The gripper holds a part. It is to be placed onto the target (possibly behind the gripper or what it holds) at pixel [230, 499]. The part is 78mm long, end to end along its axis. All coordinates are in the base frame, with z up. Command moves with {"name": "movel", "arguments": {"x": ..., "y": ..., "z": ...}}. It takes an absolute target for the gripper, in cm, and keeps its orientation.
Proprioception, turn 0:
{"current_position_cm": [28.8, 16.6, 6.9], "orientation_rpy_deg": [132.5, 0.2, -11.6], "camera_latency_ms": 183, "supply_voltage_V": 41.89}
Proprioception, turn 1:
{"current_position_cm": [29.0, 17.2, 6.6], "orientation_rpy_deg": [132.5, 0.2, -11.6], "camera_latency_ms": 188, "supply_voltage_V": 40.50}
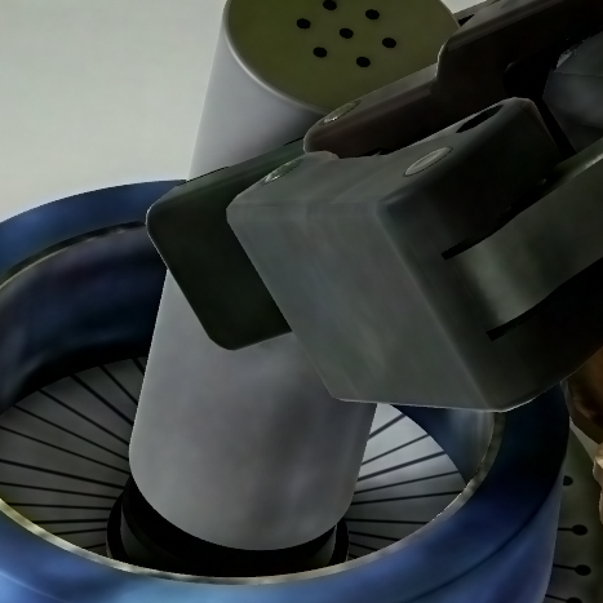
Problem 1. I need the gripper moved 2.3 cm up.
{"name": "movel", "arguments": {"x": 29.0, "y": 17.2, "z": 8.9}}
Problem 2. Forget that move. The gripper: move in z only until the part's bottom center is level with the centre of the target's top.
{"name": "movel", "arguments": {"x": 29.0, "y": 17.2, "z": 6.3}}
